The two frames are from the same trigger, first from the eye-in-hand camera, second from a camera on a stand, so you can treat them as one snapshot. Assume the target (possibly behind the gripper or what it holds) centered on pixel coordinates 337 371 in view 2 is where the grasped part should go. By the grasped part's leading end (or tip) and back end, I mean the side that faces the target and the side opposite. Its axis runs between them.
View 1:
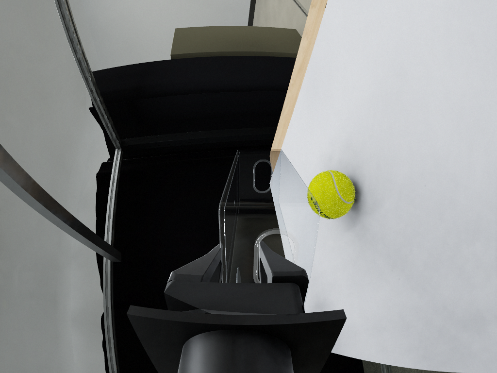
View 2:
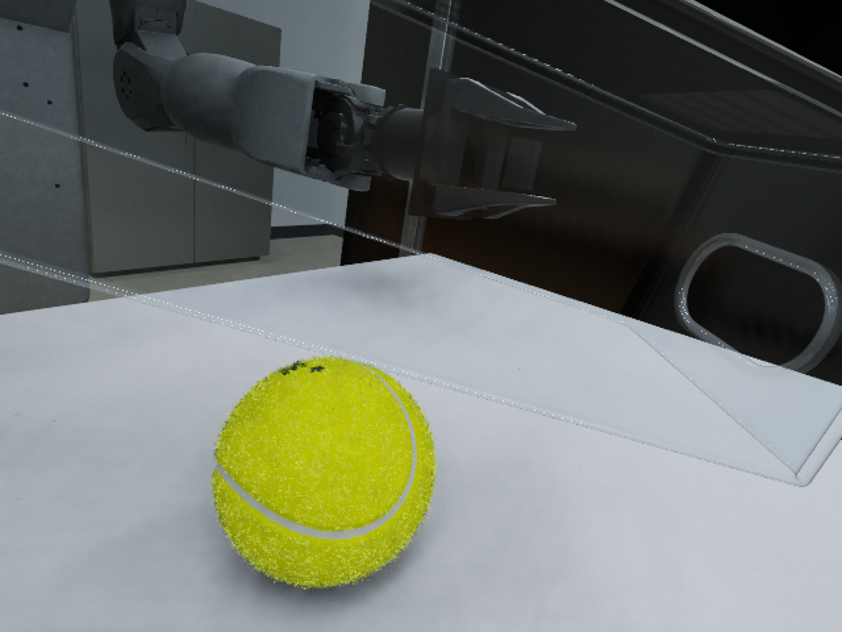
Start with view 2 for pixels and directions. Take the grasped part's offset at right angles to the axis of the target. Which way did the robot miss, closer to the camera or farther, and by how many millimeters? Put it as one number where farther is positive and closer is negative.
+3 mm

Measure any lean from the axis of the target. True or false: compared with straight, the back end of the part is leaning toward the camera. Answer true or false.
true

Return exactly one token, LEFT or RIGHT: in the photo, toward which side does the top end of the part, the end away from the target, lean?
RIGHT

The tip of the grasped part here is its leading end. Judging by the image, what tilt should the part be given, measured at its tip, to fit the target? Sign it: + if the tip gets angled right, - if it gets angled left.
11°

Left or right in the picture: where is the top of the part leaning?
Right

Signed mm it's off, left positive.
10 mm
